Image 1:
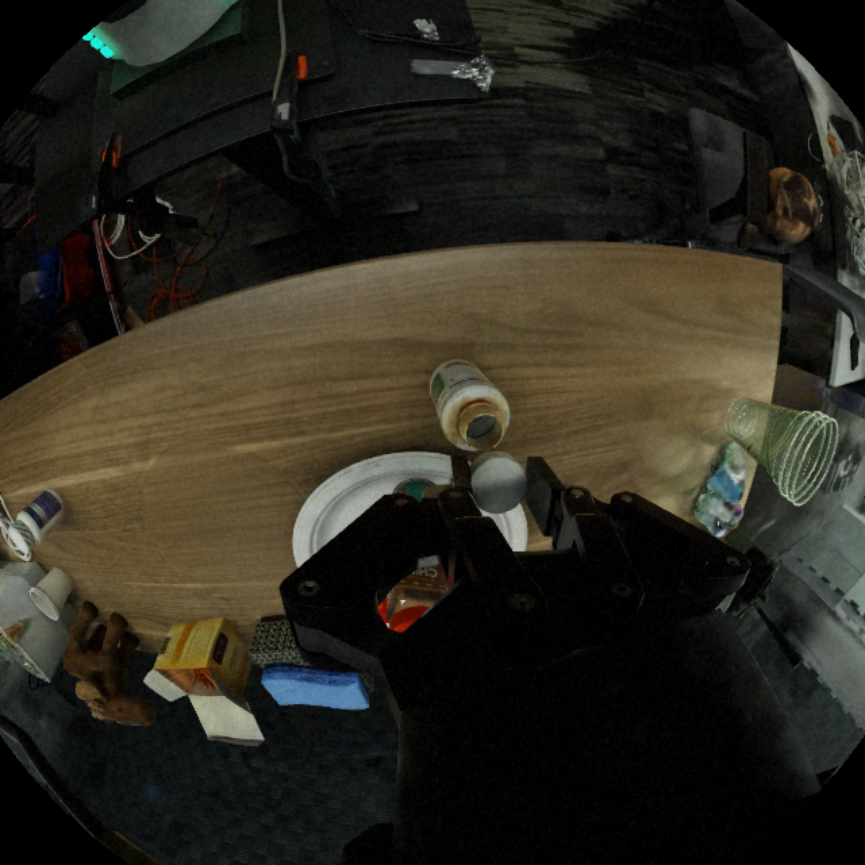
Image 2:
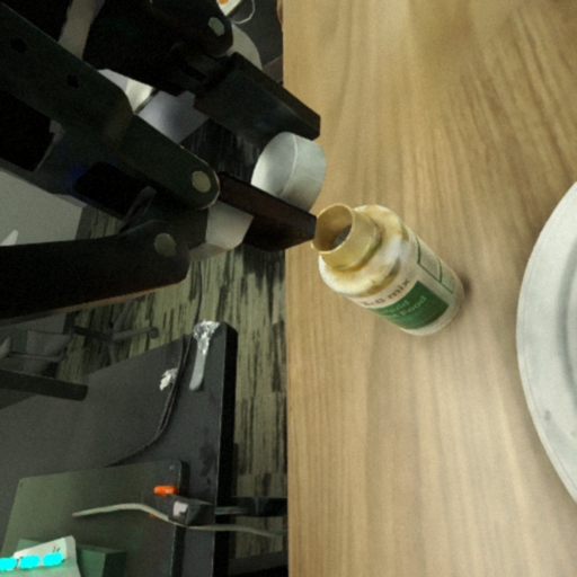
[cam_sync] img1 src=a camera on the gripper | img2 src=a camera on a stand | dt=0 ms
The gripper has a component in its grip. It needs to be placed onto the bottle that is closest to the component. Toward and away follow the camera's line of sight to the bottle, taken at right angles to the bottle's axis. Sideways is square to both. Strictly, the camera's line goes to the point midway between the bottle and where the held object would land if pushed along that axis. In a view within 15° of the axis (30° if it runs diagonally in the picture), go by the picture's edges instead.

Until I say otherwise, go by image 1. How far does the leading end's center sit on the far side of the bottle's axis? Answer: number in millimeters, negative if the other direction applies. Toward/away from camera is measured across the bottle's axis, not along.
8
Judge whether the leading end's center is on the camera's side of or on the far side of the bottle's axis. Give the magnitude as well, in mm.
Far side, 8 mm
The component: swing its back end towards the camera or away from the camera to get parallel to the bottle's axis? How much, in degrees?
Away, 15°
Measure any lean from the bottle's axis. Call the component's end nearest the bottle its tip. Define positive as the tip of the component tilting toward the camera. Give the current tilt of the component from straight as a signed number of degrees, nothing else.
-15
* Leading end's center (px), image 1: [494, 479]
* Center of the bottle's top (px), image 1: [484, 432]
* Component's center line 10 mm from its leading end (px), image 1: [498, 485]
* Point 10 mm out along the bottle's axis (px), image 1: [489, 440]
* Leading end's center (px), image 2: [300, 184]
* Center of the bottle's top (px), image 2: [330, 228]
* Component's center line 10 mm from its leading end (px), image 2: [274, 173]
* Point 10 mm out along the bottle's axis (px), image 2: [315, 216]
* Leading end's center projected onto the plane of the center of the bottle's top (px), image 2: [352, 225]
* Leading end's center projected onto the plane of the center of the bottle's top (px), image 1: [479, 450]
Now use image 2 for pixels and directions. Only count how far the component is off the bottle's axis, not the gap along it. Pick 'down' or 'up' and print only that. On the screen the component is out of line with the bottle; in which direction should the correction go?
down
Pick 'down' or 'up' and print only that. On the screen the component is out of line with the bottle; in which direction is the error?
up
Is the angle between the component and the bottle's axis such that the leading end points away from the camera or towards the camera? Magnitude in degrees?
Towards, 8°
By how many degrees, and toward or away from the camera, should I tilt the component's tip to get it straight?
8 degrees, away from the camera.
